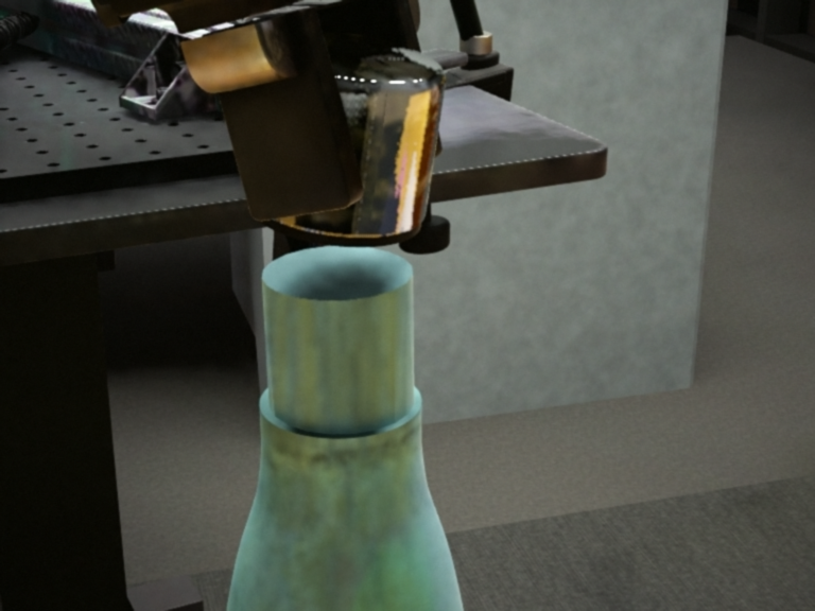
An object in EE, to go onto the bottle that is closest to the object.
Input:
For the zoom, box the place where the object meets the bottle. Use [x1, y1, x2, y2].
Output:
[150, 0, 600, 450]
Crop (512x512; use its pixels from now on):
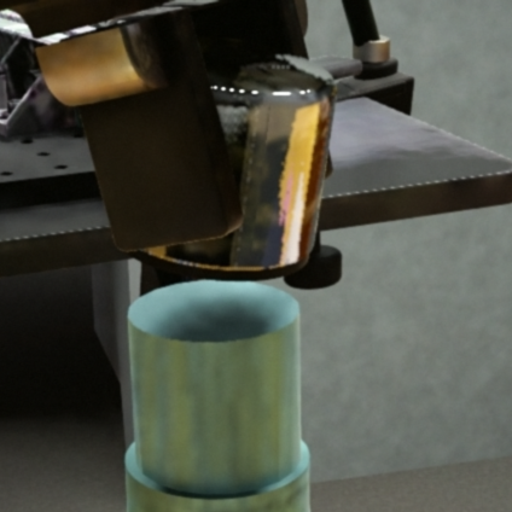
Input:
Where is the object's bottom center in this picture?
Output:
[210, 244]
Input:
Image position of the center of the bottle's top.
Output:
[213, 308]
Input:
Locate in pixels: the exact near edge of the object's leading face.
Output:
[211, 282]
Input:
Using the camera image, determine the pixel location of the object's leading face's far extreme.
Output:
[210, 210]
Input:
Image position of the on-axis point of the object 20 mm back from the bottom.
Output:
[222, 139]
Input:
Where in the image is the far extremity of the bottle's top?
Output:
[213, 278]
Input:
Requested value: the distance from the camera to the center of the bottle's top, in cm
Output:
28.5 cm
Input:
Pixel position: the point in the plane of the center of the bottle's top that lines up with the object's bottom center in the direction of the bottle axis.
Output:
[212, 308]
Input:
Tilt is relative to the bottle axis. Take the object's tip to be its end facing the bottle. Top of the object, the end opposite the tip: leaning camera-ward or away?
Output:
Camera-ward
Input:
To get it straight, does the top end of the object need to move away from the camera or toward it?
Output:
Away
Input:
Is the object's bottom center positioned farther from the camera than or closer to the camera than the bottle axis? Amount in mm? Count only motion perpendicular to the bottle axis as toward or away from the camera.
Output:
0.0 mm
